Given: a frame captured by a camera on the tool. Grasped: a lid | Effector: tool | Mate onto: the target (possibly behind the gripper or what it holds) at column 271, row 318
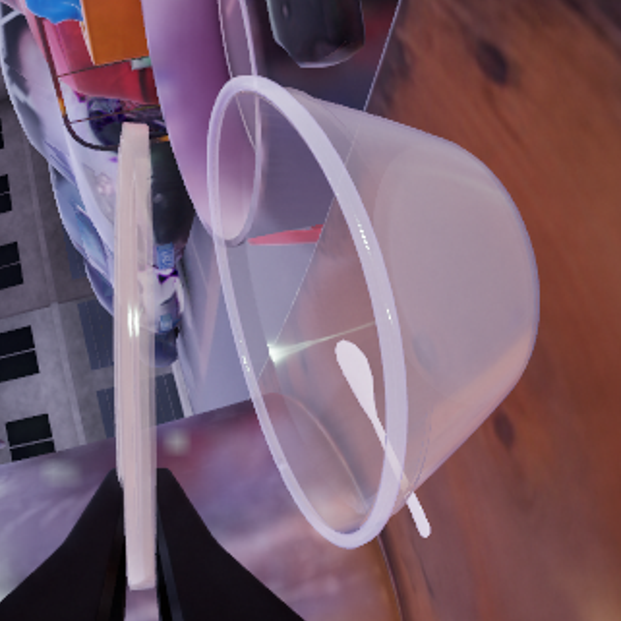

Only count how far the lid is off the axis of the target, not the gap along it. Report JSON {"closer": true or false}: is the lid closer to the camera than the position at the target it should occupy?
{"closer": false}
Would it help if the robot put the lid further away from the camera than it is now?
No
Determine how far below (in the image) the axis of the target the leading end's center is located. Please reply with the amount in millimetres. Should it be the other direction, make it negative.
2.3
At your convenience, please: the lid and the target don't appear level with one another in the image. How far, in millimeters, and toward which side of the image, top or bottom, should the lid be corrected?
Toward the top, 2.3 mm
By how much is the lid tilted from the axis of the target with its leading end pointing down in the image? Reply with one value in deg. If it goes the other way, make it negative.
13
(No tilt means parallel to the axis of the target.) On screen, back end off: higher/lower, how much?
Higher, 13°
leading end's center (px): x=150, y=356
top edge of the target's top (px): x=210, y=106
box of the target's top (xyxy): [206, 77, 389, 548]
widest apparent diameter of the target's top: 484 px
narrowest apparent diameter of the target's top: 148 px
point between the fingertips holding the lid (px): x=140, y=489
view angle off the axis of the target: 75°
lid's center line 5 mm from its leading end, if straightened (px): x=134, y=359
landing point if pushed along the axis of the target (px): x=263, y=327
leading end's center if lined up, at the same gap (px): x=148, y=348
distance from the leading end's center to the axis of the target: 13.5 mm
